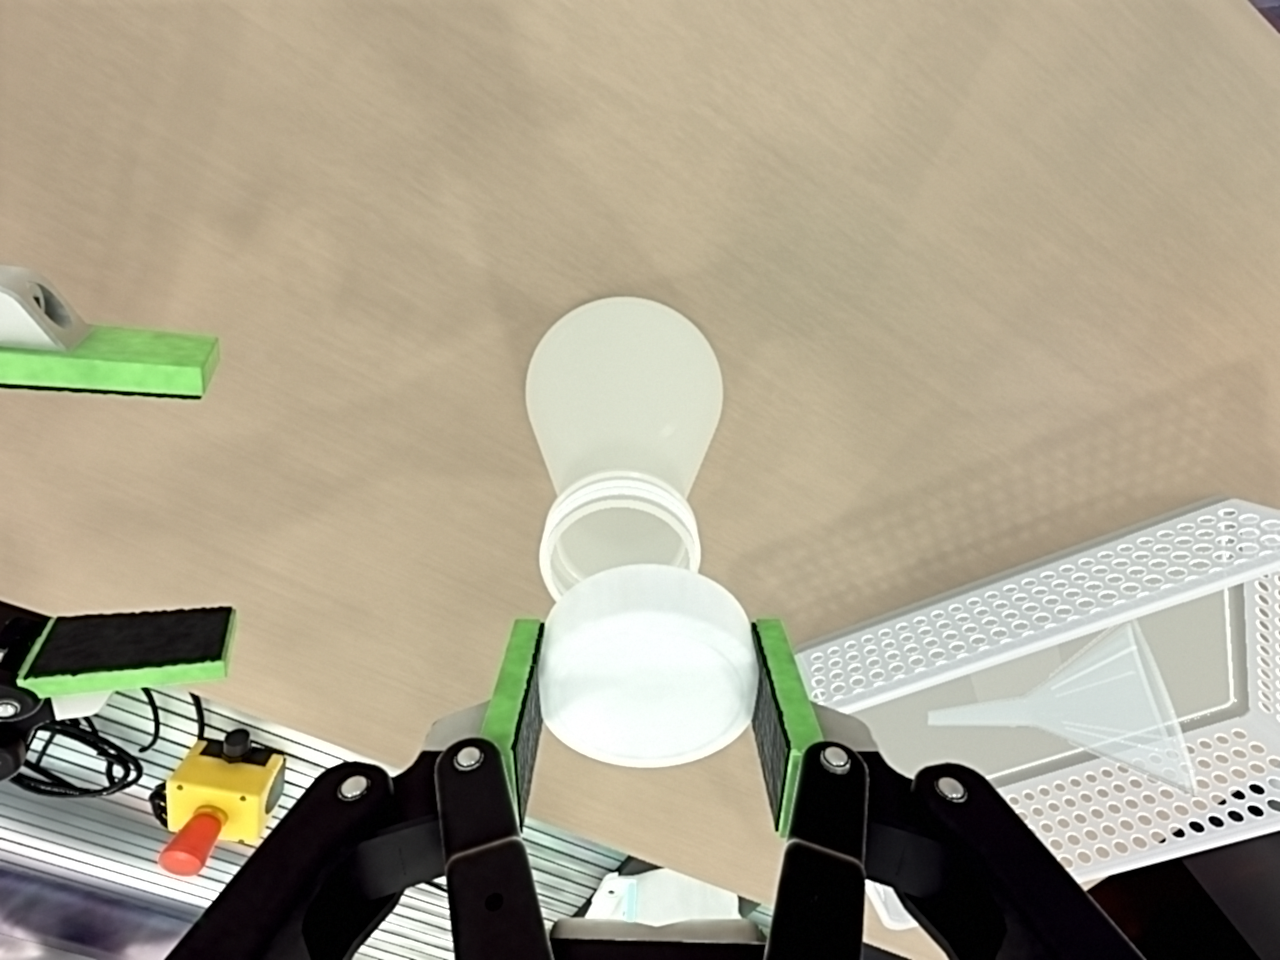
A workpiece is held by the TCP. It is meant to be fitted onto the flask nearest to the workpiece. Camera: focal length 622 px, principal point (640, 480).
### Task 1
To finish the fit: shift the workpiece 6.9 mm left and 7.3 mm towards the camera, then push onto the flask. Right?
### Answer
Not yet. Swing the workpiece's tail end 5° towards the camera, pivoting on its leading end. Then make that move, and push it straight on.
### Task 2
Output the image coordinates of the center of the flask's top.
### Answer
(621, 569)
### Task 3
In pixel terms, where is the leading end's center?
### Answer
(647, 642)
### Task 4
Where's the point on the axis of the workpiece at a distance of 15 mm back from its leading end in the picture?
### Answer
(647, 688)
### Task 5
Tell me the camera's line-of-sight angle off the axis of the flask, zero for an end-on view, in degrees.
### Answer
34°
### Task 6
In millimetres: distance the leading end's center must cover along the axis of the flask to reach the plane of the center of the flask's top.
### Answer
23.3 mm
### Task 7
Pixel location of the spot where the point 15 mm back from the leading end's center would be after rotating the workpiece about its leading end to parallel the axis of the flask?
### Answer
(648, 684)
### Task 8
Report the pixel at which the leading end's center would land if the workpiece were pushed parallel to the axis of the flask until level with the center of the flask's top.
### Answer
(645, 589)
